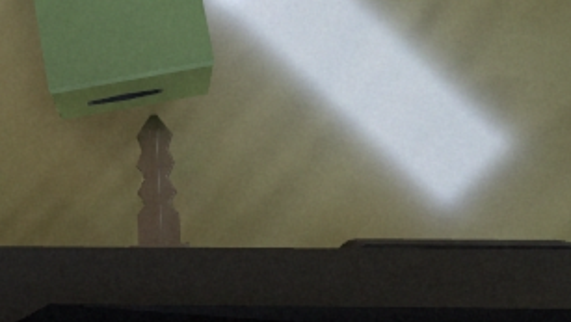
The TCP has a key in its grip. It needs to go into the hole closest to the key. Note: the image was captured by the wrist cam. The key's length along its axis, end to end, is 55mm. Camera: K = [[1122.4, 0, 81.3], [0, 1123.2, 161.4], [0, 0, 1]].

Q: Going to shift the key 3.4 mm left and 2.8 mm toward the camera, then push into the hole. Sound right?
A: Not yet. Tilt the key's back end 7 degrees right and 7 degrees away from the camera, pivoting on its leading end. Then make that move, and slide it straight in.
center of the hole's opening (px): (125, 97)
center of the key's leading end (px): (153, 115)
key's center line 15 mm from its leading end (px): (158, 222)
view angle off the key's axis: 72 degrees
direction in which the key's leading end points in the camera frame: [-0.03, -0.96, 0.28]
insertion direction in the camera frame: [-0.16, -0.97, 0.18]
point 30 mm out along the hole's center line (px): (164, 318)
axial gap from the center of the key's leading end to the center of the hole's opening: 2.6 mm
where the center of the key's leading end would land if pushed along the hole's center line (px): (150, 97)
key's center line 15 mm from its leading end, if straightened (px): (173, 223)
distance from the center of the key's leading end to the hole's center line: 4.3 mm
